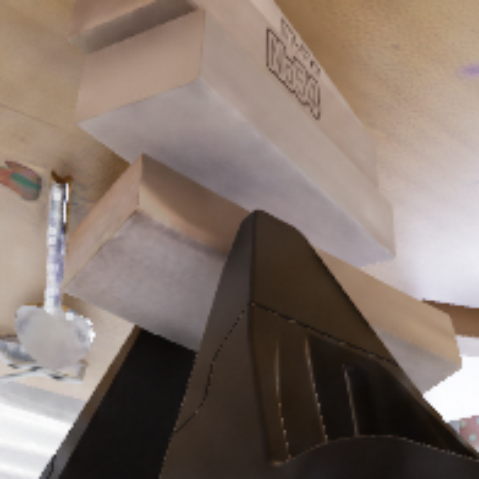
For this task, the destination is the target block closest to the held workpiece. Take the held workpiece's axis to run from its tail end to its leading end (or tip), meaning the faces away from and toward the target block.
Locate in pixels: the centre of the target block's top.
(257, 204)
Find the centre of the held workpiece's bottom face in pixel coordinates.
(273, 280)
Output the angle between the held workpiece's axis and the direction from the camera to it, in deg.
48°
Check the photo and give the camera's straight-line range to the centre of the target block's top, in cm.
14.5 cm
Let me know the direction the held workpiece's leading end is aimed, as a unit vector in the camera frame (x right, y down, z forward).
[-0.04, -0.54, 0.84]
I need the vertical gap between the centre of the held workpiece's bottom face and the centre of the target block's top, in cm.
1.11 cm
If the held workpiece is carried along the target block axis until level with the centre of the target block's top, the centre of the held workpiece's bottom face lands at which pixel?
(274, 228)
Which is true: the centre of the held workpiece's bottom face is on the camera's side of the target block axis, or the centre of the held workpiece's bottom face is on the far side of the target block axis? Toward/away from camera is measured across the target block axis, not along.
Far side
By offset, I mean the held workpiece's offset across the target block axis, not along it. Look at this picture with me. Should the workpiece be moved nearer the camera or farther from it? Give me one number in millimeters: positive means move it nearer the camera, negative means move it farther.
+10.4 mm
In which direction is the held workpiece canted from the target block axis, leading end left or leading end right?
Left
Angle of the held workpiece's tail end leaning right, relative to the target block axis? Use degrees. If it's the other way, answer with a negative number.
4
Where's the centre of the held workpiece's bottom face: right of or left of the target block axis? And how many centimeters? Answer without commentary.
Right, 0.34 cm
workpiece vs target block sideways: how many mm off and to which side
3.4 mm, right
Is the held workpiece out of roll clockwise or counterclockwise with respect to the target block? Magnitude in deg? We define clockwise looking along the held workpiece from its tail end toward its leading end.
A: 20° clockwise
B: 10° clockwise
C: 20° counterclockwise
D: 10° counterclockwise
C
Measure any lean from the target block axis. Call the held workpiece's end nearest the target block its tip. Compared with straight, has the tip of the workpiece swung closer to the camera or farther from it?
farther
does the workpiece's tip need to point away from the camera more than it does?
no
